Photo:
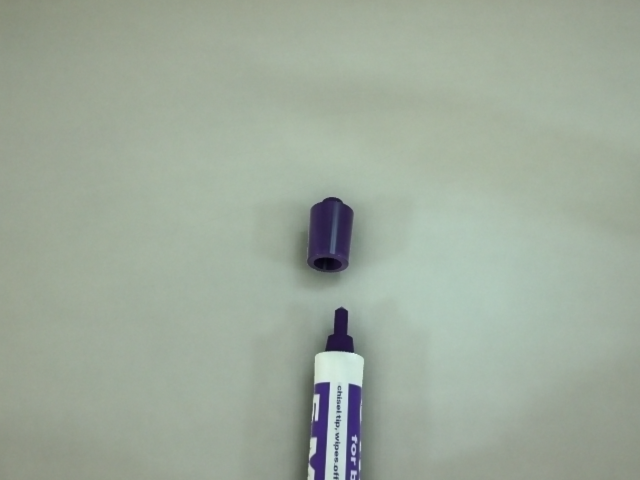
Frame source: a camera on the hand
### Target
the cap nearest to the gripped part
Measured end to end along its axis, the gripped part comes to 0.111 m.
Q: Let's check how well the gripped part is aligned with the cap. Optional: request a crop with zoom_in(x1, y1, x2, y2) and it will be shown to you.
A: zoom_in(270, 230, 460, 420)
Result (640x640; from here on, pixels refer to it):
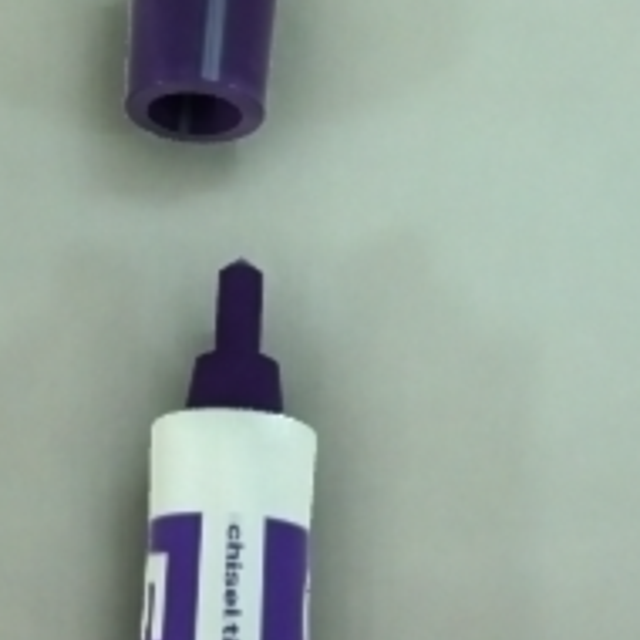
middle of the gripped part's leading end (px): (241, 256)
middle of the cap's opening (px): (194, 114)
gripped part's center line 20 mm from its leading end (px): (233, 438)
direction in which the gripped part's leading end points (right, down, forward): [0.07, -0.87, 0.49]
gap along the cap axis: 17.3 mm
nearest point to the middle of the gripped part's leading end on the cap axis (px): (182, 254)
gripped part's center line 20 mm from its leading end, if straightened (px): (230, 438)
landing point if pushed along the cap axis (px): (250, 115)
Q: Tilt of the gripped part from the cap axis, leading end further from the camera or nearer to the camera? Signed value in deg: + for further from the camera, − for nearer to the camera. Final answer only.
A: 0
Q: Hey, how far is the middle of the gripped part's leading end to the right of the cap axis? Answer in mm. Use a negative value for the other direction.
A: +6.5
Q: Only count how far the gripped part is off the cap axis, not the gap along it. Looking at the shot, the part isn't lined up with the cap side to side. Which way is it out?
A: Right
